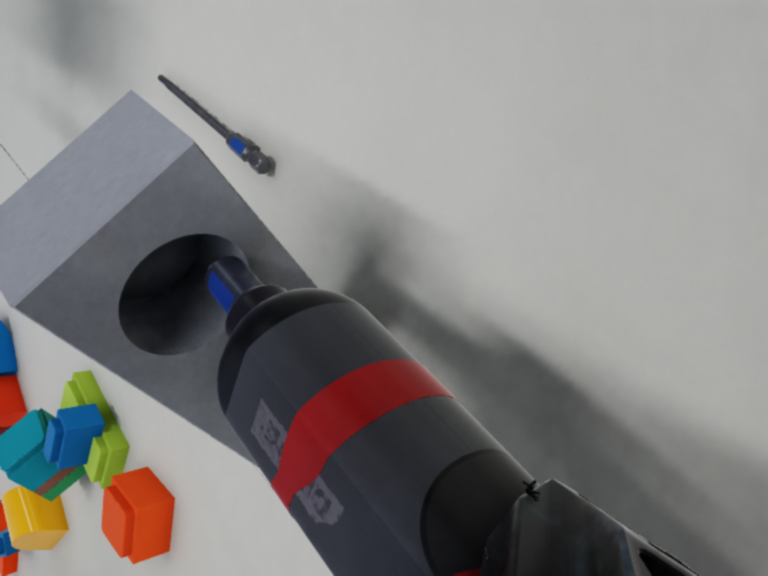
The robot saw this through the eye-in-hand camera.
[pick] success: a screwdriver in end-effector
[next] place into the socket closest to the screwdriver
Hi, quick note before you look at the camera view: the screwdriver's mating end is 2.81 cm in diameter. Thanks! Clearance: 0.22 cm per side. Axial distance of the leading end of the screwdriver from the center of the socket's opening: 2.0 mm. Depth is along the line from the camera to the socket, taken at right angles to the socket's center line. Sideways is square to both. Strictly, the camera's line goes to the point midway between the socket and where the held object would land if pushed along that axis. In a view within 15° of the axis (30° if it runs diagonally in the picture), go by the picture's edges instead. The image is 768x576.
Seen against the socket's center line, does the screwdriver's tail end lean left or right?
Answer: left
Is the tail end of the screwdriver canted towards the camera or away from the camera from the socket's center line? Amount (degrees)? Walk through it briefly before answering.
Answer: Leading end at (224, 273)
50 mm back along its center line: (342, 416)
If it were straight, that would be at (348, 398)
The difference has a component of 9.4 px away from the camera
At about 2.96 px/mm, that's 9.4 / 2.96 = 3.2 mm
Its tail end leans asin(3.2 / 50) = 4° that way, so its leading end points towards the camera
=> away, 4°
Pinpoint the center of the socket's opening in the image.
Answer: (188, 296)
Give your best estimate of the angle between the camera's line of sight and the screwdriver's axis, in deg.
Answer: 45°
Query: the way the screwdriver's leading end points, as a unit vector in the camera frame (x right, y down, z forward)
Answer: [-0.59, -0.56, 0.58]
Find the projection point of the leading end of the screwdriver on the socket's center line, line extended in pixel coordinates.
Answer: (192, 300)
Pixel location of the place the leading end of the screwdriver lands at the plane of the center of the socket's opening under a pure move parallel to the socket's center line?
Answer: (220, 269)
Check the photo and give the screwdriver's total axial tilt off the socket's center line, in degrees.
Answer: 5°
